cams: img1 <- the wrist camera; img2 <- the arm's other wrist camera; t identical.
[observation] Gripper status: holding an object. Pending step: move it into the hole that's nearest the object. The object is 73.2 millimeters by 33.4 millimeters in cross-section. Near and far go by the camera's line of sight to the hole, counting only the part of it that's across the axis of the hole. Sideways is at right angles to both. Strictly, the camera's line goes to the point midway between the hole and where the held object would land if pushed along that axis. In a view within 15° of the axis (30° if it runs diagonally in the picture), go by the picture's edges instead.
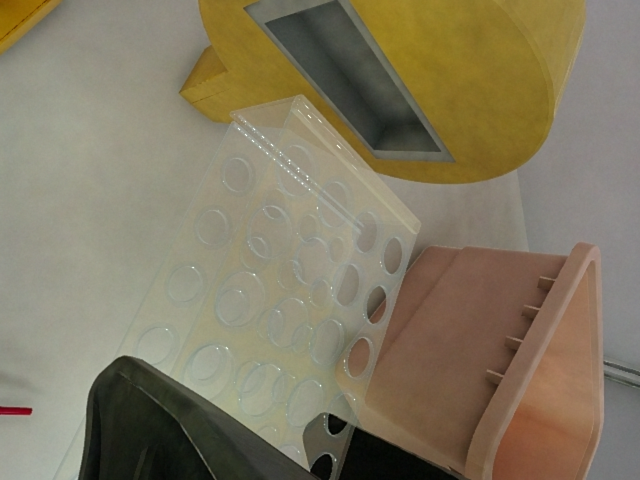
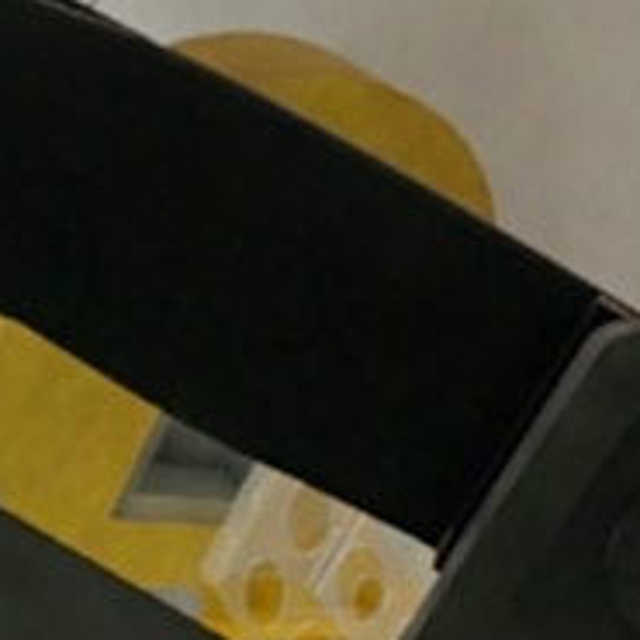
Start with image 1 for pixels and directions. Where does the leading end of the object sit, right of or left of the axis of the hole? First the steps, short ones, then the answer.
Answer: Leading end at (334, 171), hole at (360, 92)
Gap along the axis ≈ 31.6 mm
Pushed straight in, it lands at (370, 97)
Its miss has a component of 10.8 px right
Scale that way ≈ 2.75 px/mm
Offset = 10.8 / 2.75 = 3.9 mm
Answer: Right
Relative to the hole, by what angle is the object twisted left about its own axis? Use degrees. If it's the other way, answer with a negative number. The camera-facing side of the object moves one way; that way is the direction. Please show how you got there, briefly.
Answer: Across its leading end, its midline runs from (263, 102) to (386, 221)
Matched to the hole, that would run from (264, 101) to (384, 221)
So it's rolled about 1° left
Answer: +1
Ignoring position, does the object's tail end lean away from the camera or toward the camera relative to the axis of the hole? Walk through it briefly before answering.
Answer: If it were straight, the object would be seen about 69° from end-on
It's seen about 64° from end-on
Its tail end leans 69 - 64 = 5° toward the camera, so its leading end points away from the camera
Answer: Toward
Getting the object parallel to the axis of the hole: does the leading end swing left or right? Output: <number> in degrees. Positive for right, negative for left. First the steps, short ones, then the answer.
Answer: Leading end at (334, 171)
50 mm back along its center line: (280, 305)
If it were straight, that would be at (272, 302)
The difference has a component of 8.7 px right
At about 3.12 px/mm, that's 8.7 / 3.12 = 2.8 mm
Its tail end leans asin(2.8 / 50) = 3° that way, so its leading end points left
Answer: +3
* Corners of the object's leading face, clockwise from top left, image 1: (230, 110), (302, 92), (422, 222), (354, 219)
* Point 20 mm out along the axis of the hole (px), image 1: (337, 138)
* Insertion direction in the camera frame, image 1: [0.41, -0.89, 0.21]
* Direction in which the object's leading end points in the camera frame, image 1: [0.35, -0.89, 0.28]
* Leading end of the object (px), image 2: (345, 430)
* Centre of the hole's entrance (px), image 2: (266, 361)
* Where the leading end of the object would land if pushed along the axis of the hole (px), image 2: (262, 348)
